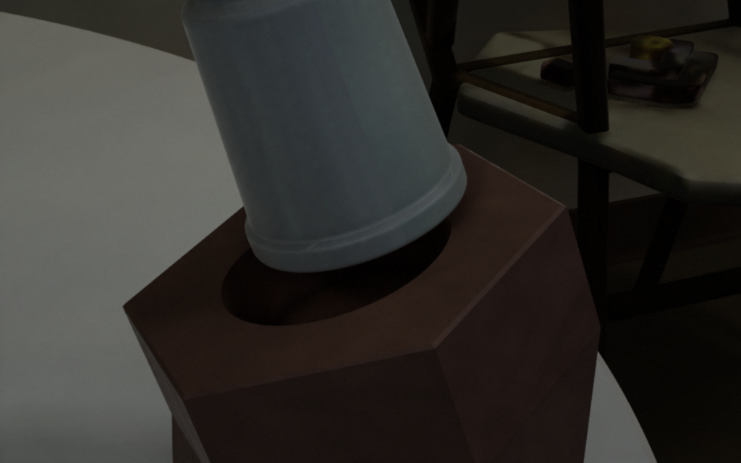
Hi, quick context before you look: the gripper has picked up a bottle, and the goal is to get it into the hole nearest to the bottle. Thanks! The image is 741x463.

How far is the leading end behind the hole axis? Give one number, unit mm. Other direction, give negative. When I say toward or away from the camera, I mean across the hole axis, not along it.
7.4

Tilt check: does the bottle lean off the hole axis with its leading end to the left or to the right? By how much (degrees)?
0 degrees

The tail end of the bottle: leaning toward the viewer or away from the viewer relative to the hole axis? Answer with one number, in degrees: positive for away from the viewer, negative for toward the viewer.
0

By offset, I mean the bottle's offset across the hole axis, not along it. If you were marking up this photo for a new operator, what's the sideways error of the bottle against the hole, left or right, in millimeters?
Right, 7.7 mm
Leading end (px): (359, 212)
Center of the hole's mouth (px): (334, 256)
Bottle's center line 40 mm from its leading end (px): (294, 34)
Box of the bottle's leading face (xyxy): [253, 156, 468, 274]
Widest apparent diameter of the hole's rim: 242 px
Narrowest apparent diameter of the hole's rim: 107 px
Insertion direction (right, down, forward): [0.30, 0.85, 0.43]
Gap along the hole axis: 3.9 mm
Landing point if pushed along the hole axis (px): (365, 228)
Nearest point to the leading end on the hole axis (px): (328, 239)
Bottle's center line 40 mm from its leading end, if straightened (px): (295, 34)
